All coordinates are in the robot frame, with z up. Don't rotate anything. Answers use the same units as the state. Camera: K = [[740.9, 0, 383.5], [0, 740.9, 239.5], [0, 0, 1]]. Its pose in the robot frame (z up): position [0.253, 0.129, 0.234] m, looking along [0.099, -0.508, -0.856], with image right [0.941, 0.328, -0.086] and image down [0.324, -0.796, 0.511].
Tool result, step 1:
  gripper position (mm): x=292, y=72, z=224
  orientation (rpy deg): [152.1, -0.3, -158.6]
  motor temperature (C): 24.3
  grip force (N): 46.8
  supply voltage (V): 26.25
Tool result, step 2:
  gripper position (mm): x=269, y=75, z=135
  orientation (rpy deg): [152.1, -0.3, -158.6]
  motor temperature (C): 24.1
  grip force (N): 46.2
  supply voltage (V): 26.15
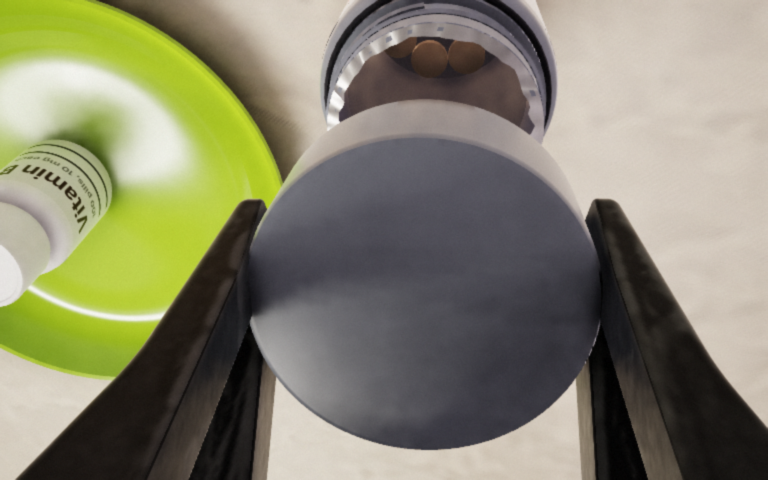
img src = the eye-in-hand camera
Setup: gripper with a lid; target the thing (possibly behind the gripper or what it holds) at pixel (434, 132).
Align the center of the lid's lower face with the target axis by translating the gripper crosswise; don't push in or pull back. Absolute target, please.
x=267, y=82, z=135
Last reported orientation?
[152.1, -0.3, -158.6]
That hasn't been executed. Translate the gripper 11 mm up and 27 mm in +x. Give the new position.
x=296, y=75, z=146
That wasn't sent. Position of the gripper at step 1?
x=292, y=72, z=224
